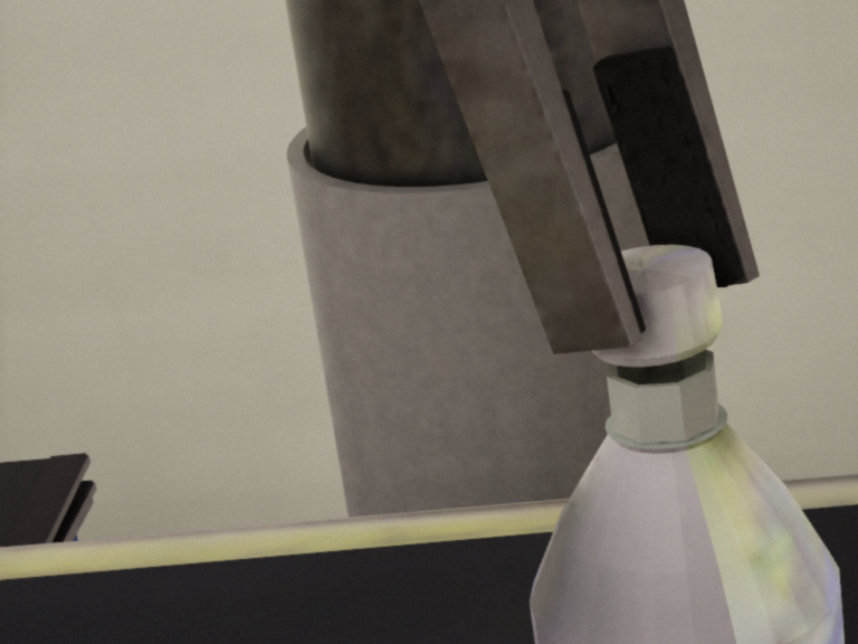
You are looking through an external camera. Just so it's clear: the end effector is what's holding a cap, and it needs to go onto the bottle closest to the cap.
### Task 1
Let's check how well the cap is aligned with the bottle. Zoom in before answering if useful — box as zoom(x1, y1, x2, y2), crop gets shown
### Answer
zoom(550, 270, 740, 460)
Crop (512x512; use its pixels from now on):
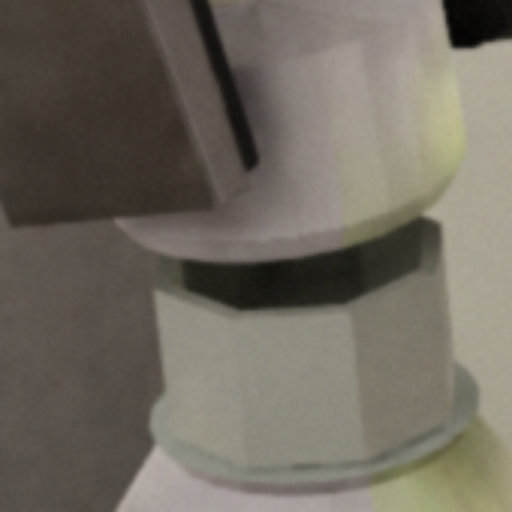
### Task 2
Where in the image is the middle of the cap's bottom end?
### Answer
(286, 193)
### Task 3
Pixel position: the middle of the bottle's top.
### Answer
(297, 254)
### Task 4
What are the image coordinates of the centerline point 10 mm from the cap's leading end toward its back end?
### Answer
(267, 75)
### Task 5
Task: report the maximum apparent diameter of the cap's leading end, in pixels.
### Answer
359
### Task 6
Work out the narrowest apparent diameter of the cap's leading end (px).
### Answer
136
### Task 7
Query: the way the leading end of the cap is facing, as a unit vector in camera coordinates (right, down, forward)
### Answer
[0.18, 0.92, 0.35]
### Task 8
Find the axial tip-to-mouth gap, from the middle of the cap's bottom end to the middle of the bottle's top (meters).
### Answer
0.0034
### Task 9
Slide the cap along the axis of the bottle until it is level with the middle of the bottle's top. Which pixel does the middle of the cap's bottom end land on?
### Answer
(290, 233)
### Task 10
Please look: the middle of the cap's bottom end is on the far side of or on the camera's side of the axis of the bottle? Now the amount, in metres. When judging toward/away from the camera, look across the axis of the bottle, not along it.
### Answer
0.0041 m to the far side
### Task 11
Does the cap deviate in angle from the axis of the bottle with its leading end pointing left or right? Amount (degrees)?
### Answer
3° right
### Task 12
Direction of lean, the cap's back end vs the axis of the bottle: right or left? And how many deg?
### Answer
3° left
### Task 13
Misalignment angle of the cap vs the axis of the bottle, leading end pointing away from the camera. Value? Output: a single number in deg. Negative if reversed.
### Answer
-1
